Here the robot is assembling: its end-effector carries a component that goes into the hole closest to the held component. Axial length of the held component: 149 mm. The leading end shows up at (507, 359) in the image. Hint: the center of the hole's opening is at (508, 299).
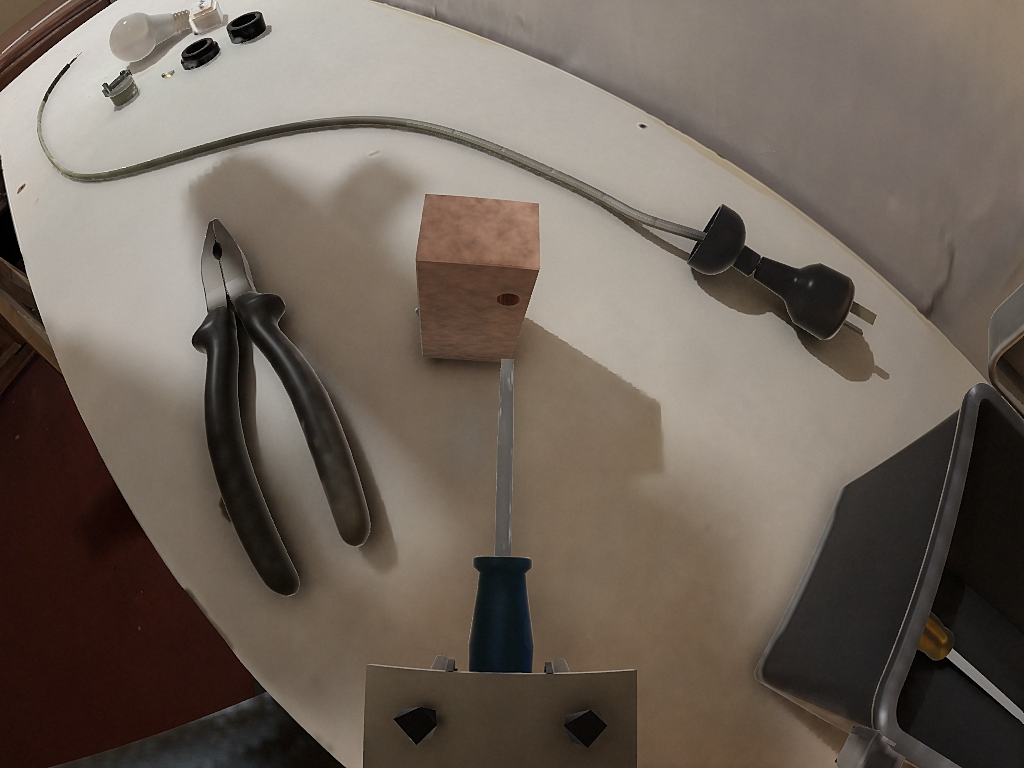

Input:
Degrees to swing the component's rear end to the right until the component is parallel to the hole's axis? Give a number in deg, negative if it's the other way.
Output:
0
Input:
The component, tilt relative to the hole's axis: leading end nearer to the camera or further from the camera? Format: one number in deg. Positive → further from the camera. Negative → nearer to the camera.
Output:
-1
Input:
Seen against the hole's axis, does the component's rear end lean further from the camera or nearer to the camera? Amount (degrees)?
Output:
Further, 1°
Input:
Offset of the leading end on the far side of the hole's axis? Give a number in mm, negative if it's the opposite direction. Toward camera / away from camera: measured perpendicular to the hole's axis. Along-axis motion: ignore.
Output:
-6.0
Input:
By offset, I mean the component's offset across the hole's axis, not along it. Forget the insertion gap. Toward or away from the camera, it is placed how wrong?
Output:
Too much toward the camera
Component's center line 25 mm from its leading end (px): (505, 430)
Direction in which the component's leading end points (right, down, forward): [0.02, -0.93, 0.36]
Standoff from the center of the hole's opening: 27.5 mm
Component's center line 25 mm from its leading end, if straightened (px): (505, 429)
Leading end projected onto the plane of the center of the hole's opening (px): (508, 291)
